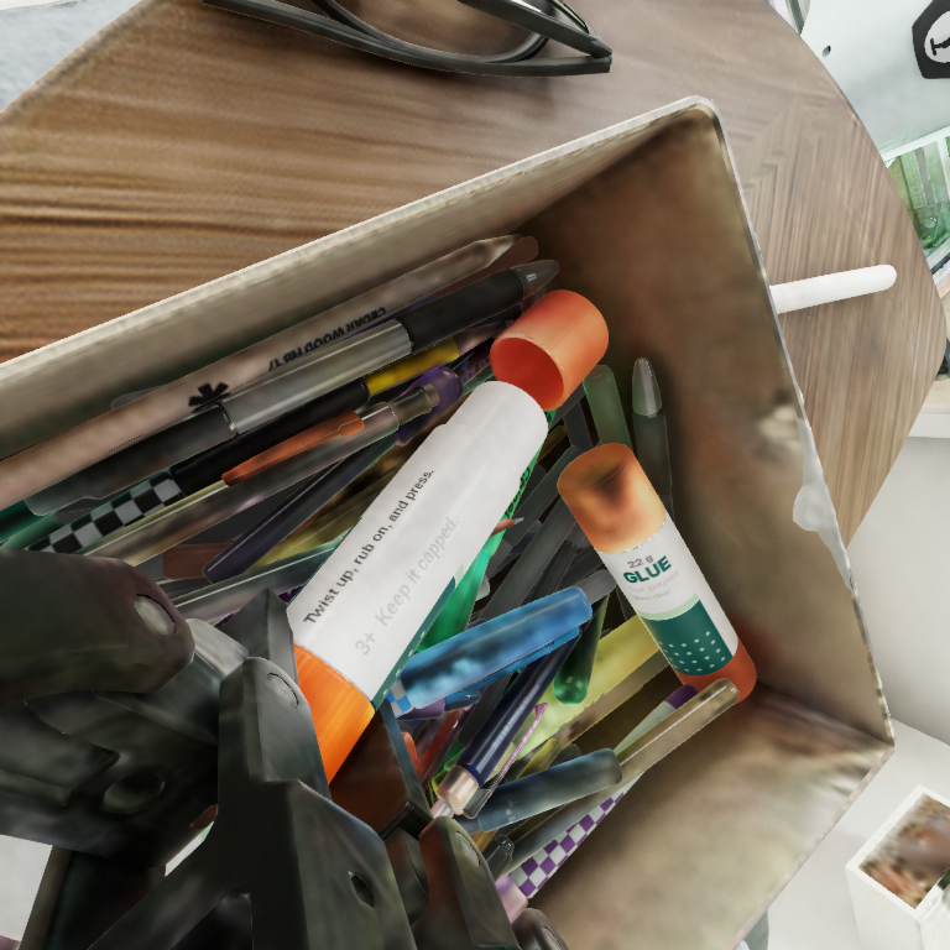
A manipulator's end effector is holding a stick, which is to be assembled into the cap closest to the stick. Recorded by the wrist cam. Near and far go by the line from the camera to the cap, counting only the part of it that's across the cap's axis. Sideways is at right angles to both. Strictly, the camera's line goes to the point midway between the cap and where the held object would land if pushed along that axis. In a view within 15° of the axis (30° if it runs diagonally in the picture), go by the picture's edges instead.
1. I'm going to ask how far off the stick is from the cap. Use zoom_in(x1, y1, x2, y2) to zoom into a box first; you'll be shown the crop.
zoom_in(140, 230, 640, 730)
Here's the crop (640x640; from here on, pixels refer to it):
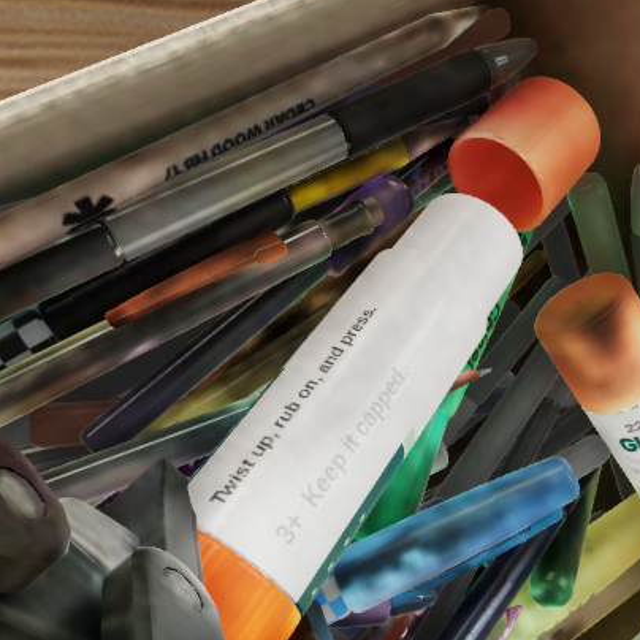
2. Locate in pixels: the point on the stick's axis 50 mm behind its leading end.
(340, 417)
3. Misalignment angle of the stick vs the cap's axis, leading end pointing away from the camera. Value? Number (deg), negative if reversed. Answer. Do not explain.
5
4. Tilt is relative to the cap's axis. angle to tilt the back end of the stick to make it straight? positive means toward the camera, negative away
-5°
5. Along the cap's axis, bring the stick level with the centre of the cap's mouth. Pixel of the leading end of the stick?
(509, 198)
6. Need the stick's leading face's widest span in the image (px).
110 px
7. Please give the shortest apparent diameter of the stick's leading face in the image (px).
71 px
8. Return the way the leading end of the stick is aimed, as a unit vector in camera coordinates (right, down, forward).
[0.49, -0.68, 0.54]
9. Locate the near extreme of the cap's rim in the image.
(521, 156)
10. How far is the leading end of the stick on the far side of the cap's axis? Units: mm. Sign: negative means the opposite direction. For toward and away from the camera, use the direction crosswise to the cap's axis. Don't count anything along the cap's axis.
0
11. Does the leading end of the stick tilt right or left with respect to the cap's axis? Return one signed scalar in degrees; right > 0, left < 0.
-5
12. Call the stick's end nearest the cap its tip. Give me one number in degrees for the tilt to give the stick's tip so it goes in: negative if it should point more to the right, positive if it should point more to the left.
-5°
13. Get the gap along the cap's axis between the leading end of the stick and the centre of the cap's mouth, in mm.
15 mm
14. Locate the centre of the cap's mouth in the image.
(495, 184)
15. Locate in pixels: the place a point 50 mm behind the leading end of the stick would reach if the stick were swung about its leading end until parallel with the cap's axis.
(315, 408)
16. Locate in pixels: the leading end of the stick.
(472, 238)
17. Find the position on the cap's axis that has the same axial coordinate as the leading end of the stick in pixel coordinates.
(457, 224)
